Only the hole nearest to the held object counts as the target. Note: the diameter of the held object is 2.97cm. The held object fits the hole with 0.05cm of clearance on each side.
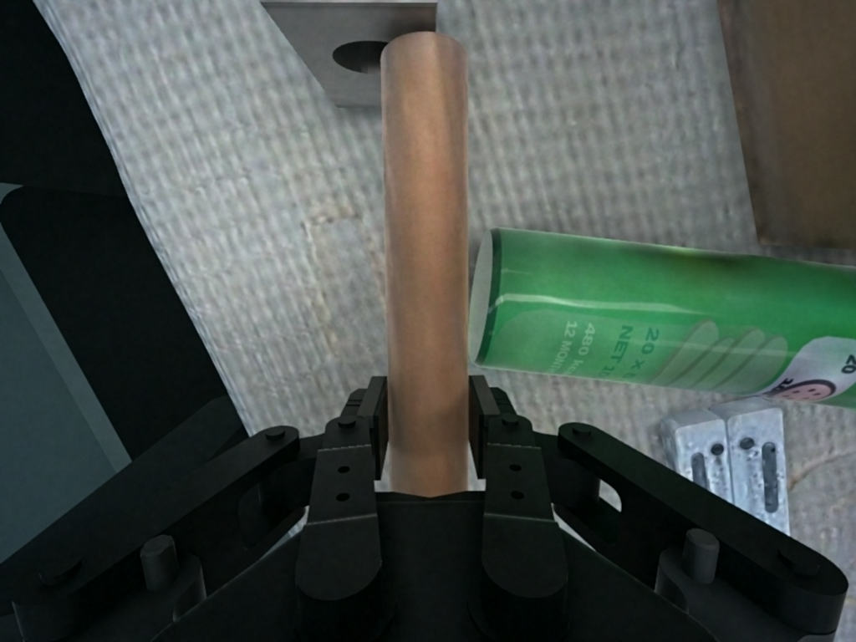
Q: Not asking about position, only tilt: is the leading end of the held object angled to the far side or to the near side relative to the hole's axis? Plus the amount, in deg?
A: 7.0° to the far side
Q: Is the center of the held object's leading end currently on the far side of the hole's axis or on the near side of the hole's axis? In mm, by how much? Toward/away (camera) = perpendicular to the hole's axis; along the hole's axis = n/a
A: 13.4 mm to the near side
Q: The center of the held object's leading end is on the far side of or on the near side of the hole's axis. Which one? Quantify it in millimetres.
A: 13.4 mm to the near side
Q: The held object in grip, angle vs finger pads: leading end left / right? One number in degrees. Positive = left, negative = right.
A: 0.1
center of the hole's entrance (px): (374, 59)
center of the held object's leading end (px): (424, 54)
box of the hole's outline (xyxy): [332, 40, 415, 74]
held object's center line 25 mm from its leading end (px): (425, 130)
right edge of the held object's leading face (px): (466, 55)
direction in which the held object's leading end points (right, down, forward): [-0.01, -1.00, -0.10]
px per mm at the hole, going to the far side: 1.1
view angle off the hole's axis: 69.8°
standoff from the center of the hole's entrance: 3.1 mm
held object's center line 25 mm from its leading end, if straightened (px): (424, 133)
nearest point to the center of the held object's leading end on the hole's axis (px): (374, 68)
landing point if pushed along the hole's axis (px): (424, 44)
